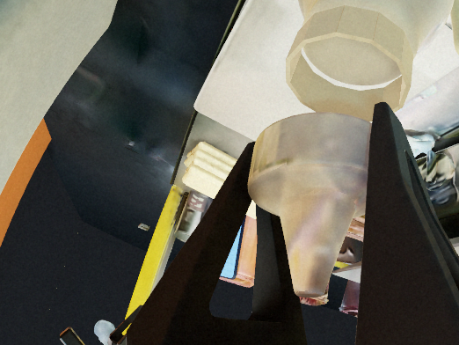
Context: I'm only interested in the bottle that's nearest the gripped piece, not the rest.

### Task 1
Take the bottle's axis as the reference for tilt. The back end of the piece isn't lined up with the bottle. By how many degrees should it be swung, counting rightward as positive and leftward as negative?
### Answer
-9.8°
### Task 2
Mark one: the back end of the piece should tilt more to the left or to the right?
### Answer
left
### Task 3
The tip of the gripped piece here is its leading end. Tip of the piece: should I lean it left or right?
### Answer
Right.
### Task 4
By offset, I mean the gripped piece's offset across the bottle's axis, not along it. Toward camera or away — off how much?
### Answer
17 mm away from the camera.
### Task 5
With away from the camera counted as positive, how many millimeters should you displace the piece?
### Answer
-17 mm
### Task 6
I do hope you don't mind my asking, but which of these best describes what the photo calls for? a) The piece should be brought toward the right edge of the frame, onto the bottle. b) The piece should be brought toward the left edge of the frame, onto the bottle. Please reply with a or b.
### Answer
a
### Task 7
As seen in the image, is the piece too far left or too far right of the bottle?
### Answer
Too far left
